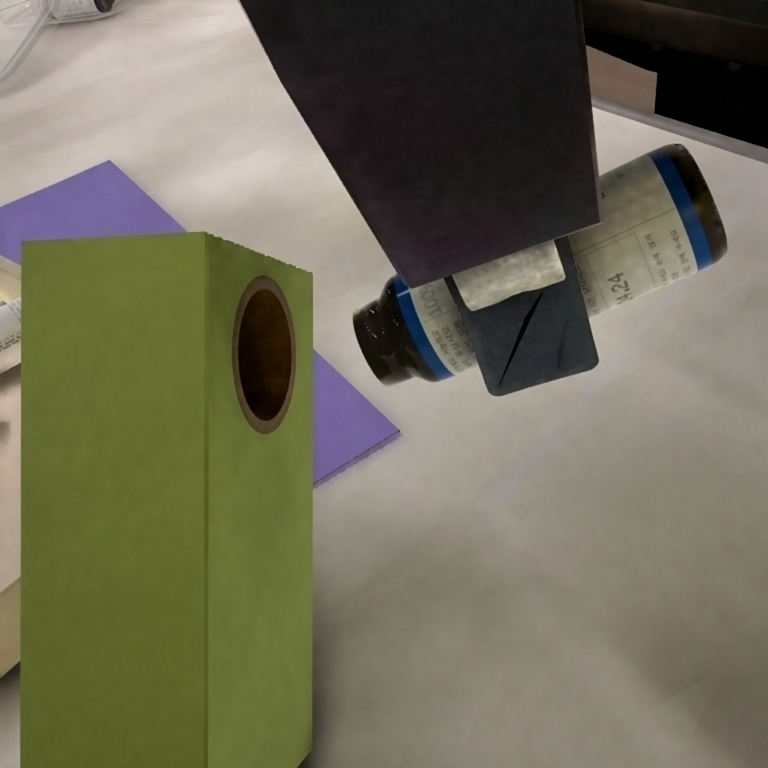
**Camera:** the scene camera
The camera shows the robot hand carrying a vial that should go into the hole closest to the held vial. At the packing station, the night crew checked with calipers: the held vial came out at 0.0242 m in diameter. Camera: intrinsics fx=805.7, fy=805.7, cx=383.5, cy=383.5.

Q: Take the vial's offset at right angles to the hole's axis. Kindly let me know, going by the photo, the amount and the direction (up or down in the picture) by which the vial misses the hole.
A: Up, 1.3 mm

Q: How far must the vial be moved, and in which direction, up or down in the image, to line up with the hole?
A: 1.3 mm down

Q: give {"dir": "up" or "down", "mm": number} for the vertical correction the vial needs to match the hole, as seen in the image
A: {"dir": "down", "mm": 1.3}

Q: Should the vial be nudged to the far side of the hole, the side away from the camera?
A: No

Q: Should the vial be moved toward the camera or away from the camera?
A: toward the camera

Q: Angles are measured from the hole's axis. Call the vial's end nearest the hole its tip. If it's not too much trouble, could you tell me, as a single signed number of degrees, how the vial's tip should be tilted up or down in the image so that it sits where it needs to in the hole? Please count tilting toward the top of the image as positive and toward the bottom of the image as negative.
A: +22.7°

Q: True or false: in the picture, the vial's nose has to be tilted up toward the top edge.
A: True

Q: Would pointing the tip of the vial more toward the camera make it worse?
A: No

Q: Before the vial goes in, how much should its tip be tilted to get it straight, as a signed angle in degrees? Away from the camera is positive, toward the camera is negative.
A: -2.1°

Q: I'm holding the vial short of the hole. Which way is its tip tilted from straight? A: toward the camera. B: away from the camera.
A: B
